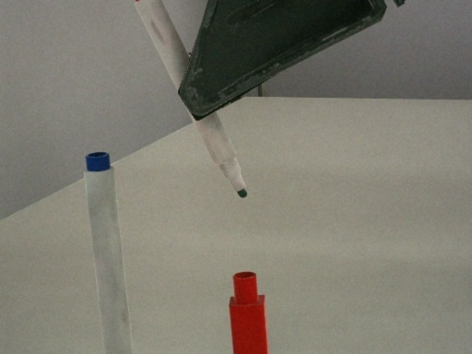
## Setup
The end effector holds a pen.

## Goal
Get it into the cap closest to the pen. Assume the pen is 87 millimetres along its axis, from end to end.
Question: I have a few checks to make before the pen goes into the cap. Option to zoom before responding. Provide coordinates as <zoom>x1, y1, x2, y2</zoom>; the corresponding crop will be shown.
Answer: <zoom>120, 100, 320, 300</zoom>
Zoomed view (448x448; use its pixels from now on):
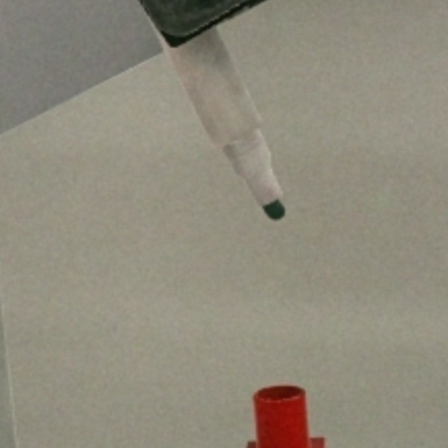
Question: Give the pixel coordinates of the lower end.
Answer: (279, 219)
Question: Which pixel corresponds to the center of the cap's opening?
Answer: (279, 393)
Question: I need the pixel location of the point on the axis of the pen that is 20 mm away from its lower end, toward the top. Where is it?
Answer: (226, 112)
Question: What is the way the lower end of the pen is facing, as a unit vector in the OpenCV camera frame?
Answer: [0.44, 0.88, 0.16]
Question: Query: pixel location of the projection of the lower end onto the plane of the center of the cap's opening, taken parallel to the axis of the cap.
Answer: (294, 390)
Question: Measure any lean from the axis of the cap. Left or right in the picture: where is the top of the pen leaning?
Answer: Left
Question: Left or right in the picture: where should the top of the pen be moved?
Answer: Right
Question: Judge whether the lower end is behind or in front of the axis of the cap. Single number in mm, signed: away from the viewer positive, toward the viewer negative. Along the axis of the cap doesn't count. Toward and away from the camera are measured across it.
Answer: 1
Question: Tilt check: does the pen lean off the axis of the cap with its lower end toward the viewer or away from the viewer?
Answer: toward
